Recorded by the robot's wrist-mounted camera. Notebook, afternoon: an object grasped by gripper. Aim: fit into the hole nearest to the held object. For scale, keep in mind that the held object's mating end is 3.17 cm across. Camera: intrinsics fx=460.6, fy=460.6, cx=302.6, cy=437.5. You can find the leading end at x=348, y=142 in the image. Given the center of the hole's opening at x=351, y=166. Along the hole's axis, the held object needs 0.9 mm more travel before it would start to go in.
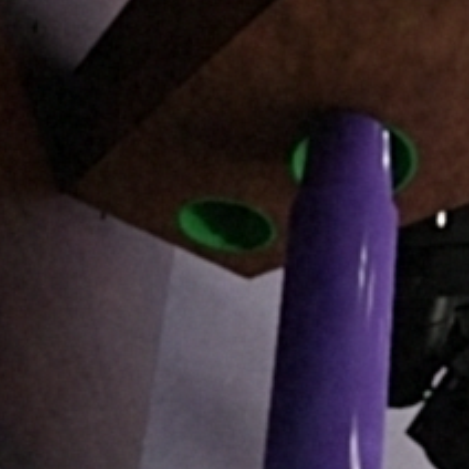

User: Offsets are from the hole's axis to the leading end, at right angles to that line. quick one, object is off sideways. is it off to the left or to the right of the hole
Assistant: to the left
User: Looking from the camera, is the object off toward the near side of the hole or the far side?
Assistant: Near side
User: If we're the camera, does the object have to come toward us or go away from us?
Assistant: away from us
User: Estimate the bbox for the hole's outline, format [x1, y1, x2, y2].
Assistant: [293, 122, 411, 201]
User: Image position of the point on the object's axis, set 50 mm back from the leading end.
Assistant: x=335, y=307
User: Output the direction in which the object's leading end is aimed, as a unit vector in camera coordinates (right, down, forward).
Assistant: [0.08, -0.99, 0.07]
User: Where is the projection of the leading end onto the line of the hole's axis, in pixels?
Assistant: x=351, y=169
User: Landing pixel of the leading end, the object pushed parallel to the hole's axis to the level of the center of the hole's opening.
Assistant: x=348, y=139
